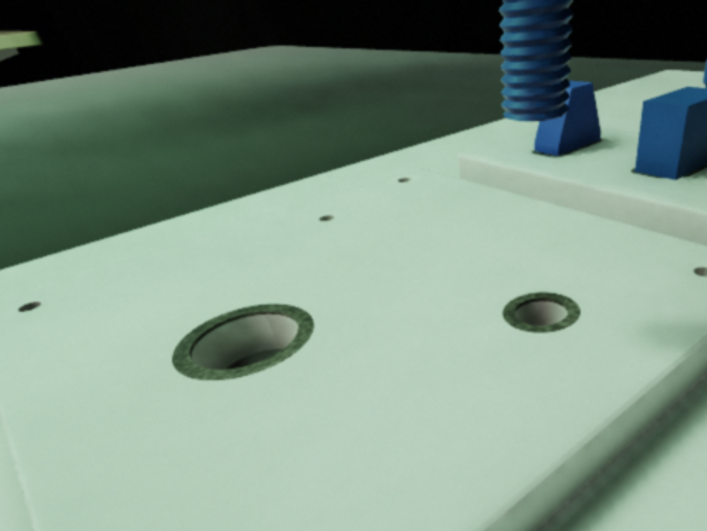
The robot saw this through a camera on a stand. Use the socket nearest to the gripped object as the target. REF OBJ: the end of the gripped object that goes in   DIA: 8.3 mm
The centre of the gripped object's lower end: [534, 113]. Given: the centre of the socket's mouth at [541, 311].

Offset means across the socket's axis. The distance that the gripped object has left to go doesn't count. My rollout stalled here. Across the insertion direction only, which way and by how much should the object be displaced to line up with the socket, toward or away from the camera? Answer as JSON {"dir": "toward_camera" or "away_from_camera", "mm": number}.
{"dir": "away_from_camera", "mm": 2}
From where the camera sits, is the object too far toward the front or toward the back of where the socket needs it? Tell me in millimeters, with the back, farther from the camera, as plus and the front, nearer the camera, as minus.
-2 mm
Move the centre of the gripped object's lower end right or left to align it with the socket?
Right
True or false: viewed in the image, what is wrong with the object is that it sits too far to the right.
False
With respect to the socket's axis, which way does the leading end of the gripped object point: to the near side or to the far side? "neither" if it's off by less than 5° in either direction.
neither
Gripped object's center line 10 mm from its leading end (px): [534, 9]
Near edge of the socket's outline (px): [541, 325]
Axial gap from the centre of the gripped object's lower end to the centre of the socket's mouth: 29 mm
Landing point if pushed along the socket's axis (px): [535, 318]
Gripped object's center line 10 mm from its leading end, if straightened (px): [534, 9]
